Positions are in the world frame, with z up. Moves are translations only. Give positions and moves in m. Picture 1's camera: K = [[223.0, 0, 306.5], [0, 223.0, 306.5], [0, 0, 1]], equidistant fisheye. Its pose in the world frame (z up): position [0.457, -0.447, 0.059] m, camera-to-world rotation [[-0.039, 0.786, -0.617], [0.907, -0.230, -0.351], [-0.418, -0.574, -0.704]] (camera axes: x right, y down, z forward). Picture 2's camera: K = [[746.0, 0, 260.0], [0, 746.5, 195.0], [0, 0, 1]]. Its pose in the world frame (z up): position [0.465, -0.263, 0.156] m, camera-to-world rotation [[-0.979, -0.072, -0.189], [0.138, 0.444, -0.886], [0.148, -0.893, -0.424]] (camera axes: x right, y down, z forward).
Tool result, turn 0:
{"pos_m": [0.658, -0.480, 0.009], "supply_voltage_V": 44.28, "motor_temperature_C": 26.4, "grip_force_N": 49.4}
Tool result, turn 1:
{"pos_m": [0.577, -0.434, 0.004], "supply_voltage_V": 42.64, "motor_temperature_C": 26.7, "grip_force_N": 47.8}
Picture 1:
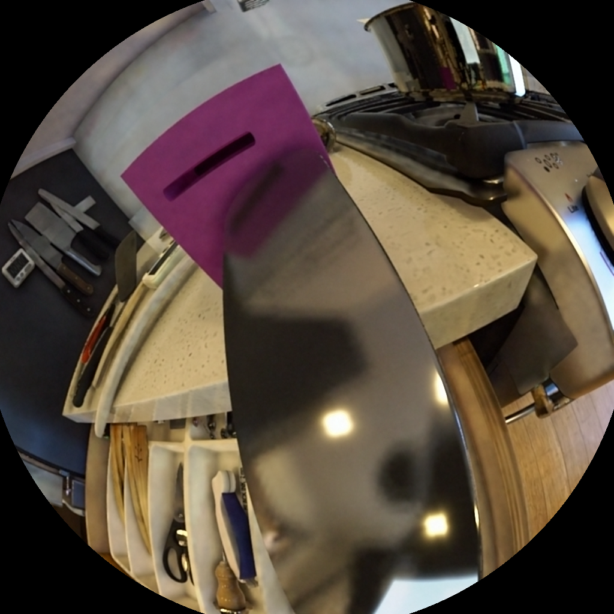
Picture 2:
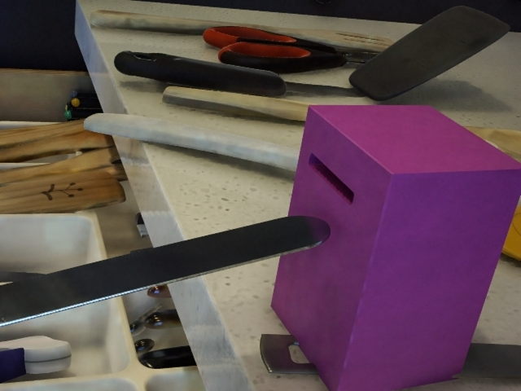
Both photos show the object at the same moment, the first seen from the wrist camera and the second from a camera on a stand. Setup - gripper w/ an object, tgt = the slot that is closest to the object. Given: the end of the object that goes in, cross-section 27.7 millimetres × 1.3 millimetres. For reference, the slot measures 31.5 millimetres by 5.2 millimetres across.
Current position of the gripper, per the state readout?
[0.577, -0.434, 0.004]
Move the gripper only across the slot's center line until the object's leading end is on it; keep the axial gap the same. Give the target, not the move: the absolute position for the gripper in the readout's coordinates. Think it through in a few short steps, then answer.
Now at [0.577, -0.434, 0.004]
Move by [0.004, -0.013, 0.009]
x: 0.577 + 0.004 = 0.581
y: -0.434 - 0.013 = -0.447
z: 0.004 + 0.009 = 0.013
=> [0.581, -0.447, 0.013]
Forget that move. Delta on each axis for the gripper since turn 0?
[-0.081, 0.046, -0.005]
